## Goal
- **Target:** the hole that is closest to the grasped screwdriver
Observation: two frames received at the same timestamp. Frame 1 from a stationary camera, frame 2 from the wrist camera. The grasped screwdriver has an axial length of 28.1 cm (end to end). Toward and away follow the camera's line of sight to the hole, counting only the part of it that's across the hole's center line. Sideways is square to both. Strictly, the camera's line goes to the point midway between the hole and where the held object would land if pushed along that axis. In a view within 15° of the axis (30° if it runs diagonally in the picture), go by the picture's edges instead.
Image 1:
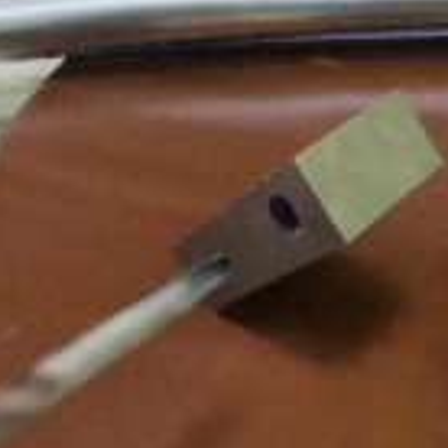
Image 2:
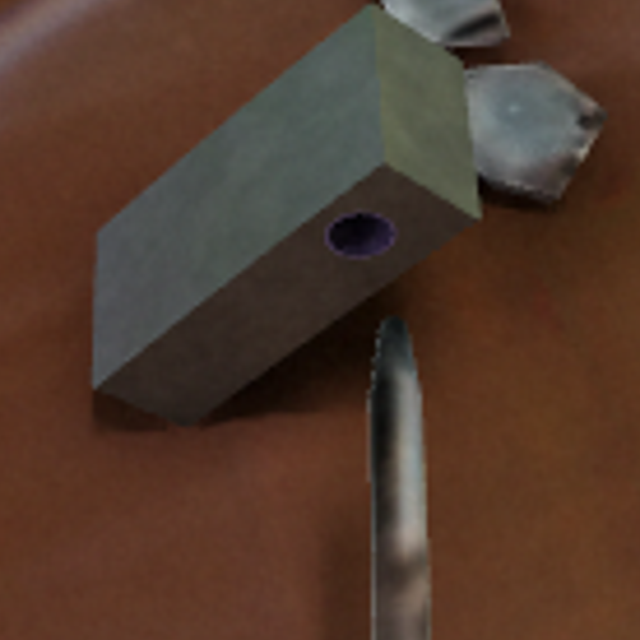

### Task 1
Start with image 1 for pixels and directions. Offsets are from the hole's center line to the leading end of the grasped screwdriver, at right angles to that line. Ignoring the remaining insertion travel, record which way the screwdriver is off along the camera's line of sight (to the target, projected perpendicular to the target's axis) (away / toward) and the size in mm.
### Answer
Toward, 4.3 mm

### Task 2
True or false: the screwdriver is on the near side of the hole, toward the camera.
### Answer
True

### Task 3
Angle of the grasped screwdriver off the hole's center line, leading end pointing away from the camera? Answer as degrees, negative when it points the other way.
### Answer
+3.3

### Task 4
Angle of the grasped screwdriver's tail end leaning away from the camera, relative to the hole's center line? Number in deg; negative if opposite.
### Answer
-3.3
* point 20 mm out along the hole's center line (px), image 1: (204, 278)
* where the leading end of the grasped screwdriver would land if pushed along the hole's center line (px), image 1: (295, 208)

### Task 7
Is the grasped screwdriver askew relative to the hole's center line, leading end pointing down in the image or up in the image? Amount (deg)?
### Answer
down, 4.2°

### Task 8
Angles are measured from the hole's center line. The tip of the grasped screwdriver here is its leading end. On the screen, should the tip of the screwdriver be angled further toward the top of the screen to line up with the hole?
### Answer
Yes
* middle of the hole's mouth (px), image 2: (360, 235)
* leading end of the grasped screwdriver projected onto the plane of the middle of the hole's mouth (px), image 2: (384, 217)
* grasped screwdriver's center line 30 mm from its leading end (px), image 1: (83, 364)
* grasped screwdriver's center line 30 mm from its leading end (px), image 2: (404, 522)
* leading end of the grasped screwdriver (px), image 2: (393, 325)
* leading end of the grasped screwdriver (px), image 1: (225, 263)
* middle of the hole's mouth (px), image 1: (283, 215)
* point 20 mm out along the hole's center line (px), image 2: (368, 359)
